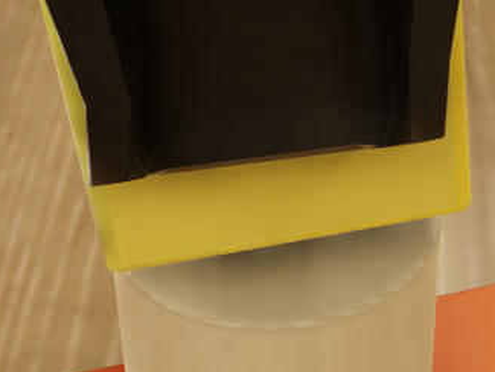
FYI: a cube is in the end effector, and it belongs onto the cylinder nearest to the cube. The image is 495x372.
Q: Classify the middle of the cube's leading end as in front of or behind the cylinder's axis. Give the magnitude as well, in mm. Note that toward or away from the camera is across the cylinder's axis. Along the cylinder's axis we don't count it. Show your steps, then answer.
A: Lower end at (277, 138), cylinder at (278, 208)
Gap along the axis ≈ 7.5 mm
Pushed straight on, it lands at (279, 204)
Its miss has a component of 4.6 px away from the viewer
Scale that way ≈ 7.05 px/mm
Offset = 4.6 / 7.05 = 0.7 mm
Final answer: 0.7 mm behind
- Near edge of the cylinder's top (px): (280, 327)
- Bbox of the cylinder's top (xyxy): [109, 113, 439, 326]
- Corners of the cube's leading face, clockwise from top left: (110, 73), (410, 28), (475, 214), (105, 279)
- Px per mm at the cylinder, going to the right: 11.1
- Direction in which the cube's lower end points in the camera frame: [0.03, 0.84, 0.54]
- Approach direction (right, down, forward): [-0.07, 0.84, 0.53]
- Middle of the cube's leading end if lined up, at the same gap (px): (276, 142)
